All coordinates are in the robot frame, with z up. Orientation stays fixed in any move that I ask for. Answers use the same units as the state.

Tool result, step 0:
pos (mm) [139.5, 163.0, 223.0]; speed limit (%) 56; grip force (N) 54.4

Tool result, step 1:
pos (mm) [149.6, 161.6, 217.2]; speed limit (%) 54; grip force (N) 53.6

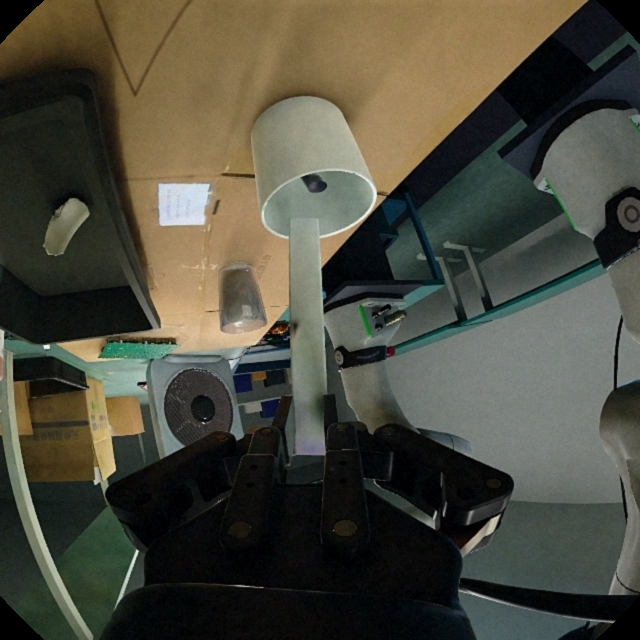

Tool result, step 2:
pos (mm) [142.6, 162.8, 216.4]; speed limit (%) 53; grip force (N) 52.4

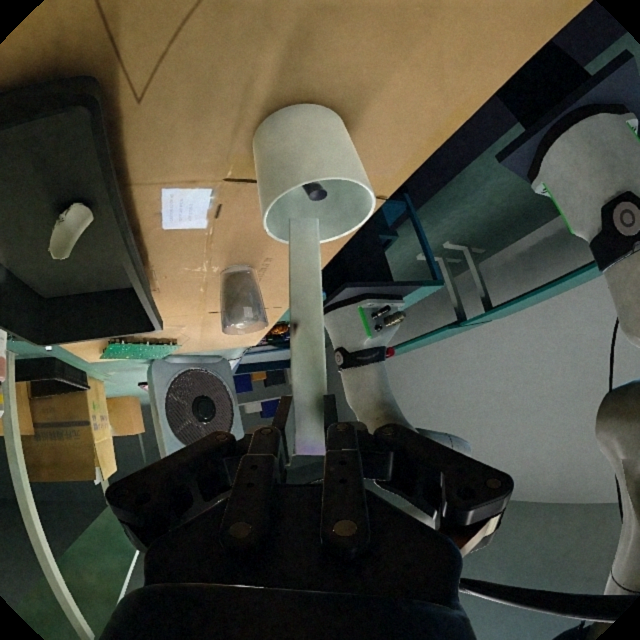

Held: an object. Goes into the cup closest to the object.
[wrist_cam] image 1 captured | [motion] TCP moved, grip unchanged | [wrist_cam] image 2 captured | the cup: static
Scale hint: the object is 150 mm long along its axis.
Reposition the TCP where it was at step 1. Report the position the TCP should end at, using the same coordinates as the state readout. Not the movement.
[149.6, 161.6, 217.2]
